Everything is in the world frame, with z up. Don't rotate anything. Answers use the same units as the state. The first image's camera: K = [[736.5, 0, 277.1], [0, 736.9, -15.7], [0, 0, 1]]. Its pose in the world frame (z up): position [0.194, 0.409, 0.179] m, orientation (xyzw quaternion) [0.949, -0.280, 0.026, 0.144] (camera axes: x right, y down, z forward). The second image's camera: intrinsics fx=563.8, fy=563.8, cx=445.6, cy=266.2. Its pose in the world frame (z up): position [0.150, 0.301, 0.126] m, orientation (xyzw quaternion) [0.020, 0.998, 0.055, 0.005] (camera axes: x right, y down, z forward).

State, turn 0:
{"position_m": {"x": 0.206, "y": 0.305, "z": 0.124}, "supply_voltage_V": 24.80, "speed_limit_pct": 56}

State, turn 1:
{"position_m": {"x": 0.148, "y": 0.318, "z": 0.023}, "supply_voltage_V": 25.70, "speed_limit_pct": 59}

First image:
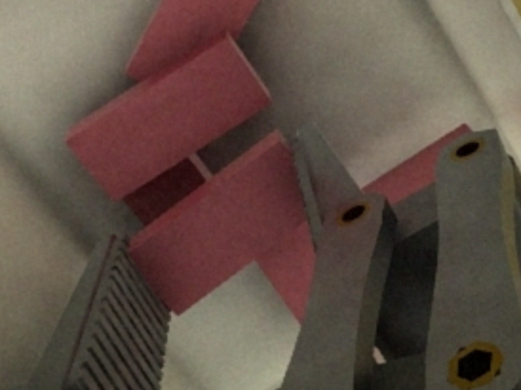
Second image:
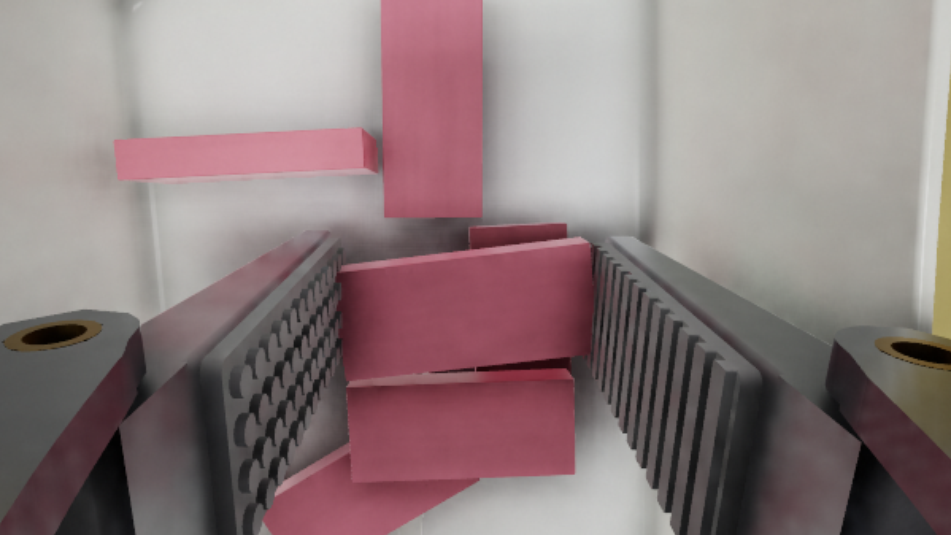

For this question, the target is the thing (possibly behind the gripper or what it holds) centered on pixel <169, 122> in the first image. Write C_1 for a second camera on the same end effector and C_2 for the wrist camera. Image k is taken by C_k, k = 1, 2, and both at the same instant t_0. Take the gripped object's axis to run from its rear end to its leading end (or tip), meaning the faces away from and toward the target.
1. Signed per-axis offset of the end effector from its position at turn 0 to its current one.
{"x": -0.058, "y": 0.013, "z": -0.101}

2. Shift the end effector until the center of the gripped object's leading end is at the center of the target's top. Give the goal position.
{"x": 0.149, "y": 0.345, "z": 0.019}

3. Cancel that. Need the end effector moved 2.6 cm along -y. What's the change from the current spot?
{"x": 0.000, "y": -0.026, "z": 0.000}
